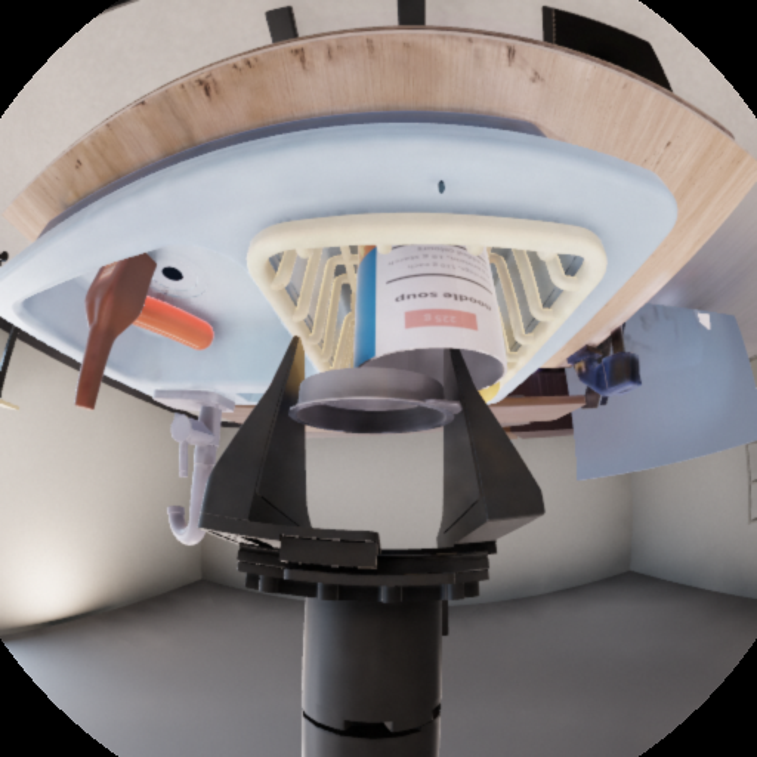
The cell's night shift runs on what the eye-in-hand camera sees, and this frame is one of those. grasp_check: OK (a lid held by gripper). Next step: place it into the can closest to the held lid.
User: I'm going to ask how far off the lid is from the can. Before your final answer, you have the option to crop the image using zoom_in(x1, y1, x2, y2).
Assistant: zoom_in(110, 150, 520, 560)
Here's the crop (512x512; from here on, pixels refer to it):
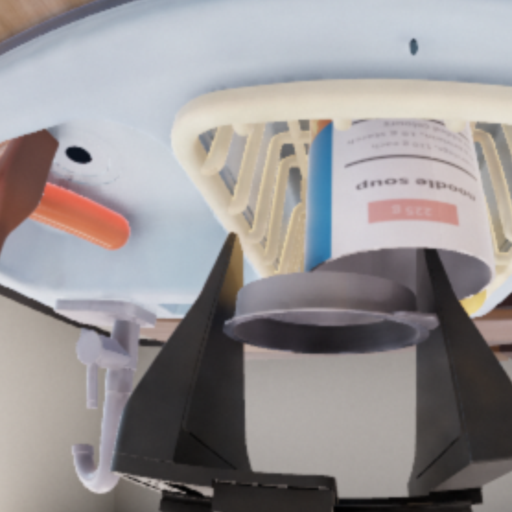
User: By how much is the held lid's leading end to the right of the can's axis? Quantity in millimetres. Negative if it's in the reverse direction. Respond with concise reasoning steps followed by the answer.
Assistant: Leading end at (326, 303), can at (399, 284)
Gap along the axis ≈ 4.7 mm
Pushed straight in, it lands at (327, 289)
Its miss has a component of 72.8 px to the left
Scale that way ≈ 3.06 px/mm
Offset = 72.8 / 3.06 = 23.8 mm
So: -23.8
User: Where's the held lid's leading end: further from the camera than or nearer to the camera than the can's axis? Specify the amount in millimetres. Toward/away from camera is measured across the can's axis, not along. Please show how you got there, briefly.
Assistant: Leading end at (326, 303), can at (399, 284)
Gap along the axis ≈ 4.7 mm
Pushed straight in, it lands at (327, 289)
Its miss has a component of 4.3 px further from the camera
Scale that way ≈ 0.97 px/mm
Offset = 4.3 / 0.97 = 4.4 mm
So: 4.4 mm further
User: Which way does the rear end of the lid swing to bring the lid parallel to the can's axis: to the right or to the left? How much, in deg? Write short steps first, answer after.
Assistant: Leading end at (326, 303)
10 mm back along its center line: (326, 332)
If it were straight, that would be at (326, 332)
The difference has a component of 0.0 px to the right
At about 3.08 px/mm, that's 0.0 / 3.08 = 0.0 mm
Its rear end leans asin(0.0 / 10) = 0° that way
So: 0°
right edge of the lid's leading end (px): (416, 302)
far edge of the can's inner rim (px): (393, 309)
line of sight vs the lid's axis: 74°
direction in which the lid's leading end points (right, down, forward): [0.01, -0.95, 0.32]
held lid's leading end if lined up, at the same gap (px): (400, 298)
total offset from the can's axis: 24.2 mm
